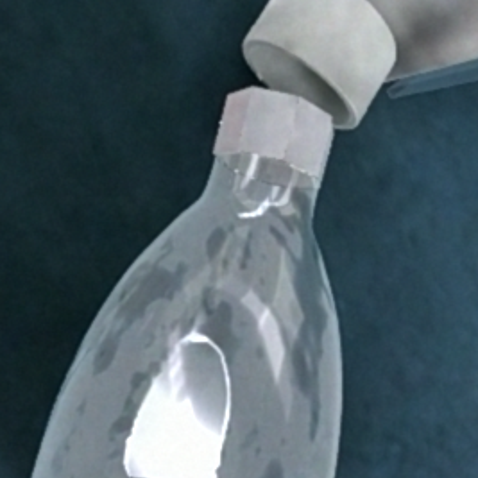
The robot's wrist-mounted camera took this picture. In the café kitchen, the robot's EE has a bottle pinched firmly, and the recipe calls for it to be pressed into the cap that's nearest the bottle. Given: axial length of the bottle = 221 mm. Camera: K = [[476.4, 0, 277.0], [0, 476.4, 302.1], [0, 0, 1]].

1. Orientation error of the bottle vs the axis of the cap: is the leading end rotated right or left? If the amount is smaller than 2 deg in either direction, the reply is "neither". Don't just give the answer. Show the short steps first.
Leading end at (282, 114)
50 mm back along its center line: (229, 319)
If it were straight, that would be at (172, 292)
The difference has a component of 60.7 px right
At about 4.17 px/mm, that's 60.7 / 4.17 = 14.6 mm
Its tail end leans asin(14.6 / 50) = 17° that way, so its leading end points left
Final answer: left
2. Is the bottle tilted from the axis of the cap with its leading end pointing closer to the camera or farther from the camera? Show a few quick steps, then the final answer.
If it were straight, the bottle would be seen about 76° from end-on
It's seen about 71° from end-on
Its tail end leans 76 - 71 = 5° closer to the camera, so its leading end points farther from the camera
Final answer: farther
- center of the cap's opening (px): (299, 88)
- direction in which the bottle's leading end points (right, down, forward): [0.25, -0.97, -0.02]
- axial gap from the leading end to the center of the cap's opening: 7.2 mm
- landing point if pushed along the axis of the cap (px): (299, 88)
